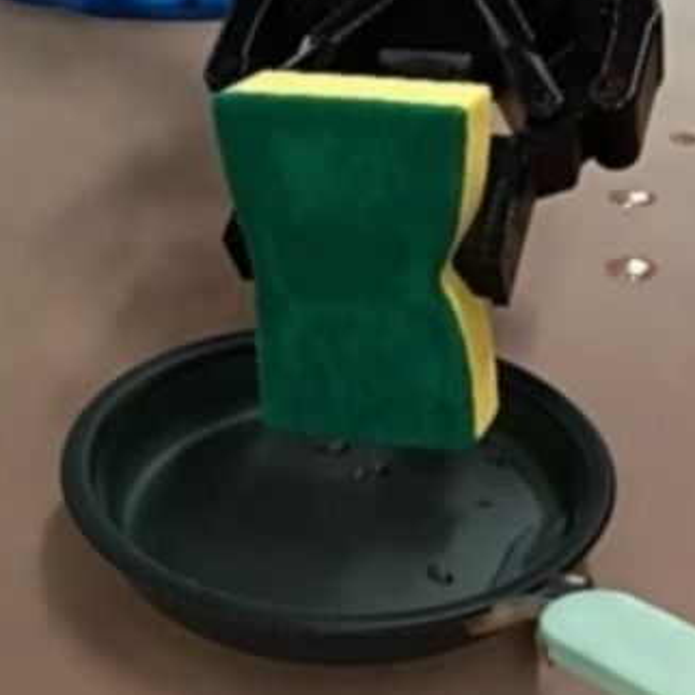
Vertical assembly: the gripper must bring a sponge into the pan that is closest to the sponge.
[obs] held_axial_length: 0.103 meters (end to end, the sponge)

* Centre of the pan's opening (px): (350, 448)
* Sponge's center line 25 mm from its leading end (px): (362, 351)
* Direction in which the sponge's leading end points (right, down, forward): [0.00, 0.83, 0.56]
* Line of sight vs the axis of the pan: 57°
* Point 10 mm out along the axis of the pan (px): (351, 420)
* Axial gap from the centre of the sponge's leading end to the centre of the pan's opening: 3.4 mm
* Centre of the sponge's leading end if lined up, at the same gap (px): (350, 439)
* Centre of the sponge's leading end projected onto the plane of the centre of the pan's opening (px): (368, 432)
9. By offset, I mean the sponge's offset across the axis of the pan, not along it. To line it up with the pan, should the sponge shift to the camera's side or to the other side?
the camera's side
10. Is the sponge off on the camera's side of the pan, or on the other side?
the other side
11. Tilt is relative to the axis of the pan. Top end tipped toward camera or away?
away
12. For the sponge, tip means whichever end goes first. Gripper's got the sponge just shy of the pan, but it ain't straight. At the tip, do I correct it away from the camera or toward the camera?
Away
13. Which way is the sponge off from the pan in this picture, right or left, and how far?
Right, 5.3 mm
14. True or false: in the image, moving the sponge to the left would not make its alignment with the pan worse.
True
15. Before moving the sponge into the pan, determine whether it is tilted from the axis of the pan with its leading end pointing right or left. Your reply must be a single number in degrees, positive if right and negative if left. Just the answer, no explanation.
6
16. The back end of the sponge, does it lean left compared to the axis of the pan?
Yes
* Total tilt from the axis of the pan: 7°
